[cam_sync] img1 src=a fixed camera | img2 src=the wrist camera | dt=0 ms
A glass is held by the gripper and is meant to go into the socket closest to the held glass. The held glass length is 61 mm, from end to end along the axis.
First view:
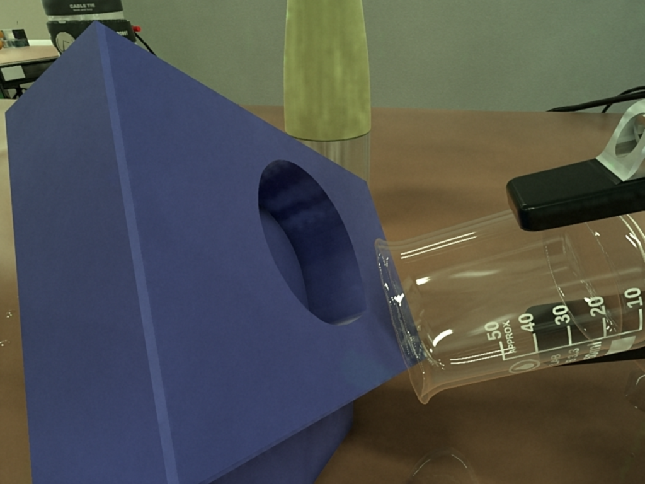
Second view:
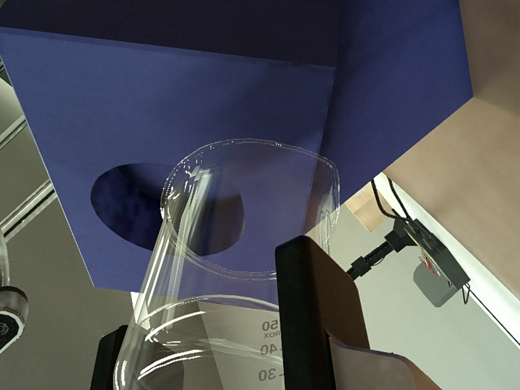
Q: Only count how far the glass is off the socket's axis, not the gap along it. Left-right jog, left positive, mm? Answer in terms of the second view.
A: 23 mm

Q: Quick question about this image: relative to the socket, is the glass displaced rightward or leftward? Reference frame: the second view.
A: It's displaced rightward.

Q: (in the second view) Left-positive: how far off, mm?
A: -23 mm

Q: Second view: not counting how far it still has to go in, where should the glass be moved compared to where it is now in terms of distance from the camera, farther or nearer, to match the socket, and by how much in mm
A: farther, 23 mm

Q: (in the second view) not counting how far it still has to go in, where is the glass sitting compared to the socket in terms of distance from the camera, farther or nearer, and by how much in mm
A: nearer, 23 mm

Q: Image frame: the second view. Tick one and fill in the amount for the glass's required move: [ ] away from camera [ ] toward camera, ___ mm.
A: Away from camera, 23 mm

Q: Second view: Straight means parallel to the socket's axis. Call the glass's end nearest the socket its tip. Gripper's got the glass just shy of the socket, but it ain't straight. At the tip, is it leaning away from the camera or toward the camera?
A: Away

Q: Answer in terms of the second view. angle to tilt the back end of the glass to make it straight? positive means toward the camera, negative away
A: -15°

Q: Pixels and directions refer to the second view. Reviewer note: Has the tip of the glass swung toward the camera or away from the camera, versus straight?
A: The tip has swung 15° away from the camera.
